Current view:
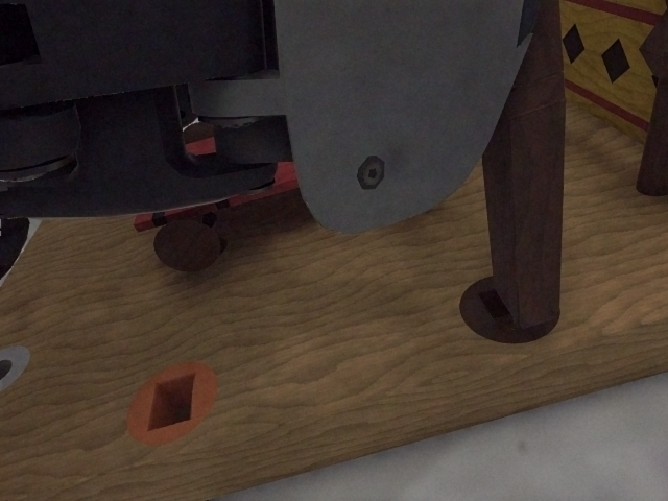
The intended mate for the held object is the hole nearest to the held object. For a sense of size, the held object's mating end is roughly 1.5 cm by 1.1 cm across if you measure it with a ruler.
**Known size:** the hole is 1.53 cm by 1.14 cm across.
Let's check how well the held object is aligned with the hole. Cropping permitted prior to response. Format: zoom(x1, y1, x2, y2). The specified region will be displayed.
zoom(340, 80, 660, 400)
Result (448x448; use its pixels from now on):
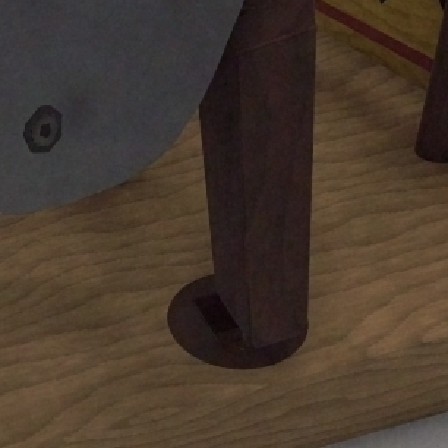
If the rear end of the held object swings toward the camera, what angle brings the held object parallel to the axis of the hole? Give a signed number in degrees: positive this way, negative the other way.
-2
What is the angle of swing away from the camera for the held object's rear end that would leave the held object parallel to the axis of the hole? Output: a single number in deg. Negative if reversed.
2
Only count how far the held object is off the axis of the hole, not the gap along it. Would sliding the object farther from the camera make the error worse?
No
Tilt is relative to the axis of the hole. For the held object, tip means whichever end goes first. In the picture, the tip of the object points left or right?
right
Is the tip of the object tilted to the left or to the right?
The tip is tilted to the right.
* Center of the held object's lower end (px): (260, 319)
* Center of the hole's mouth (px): (235, 317)
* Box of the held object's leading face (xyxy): [221, 289, 302, 352]
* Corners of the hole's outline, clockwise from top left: (193, 299), (245, 285), (281, 336), (224, 351)
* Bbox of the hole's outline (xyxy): [193, 285, 281, 351]
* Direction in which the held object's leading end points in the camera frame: [0.28, 0.74, 0.61]
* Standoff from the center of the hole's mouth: 6.8 mm
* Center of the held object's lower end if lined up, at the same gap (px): (236, 294)
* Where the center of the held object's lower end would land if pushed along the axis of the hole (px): (258, 342)
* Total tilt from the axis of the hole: 4°
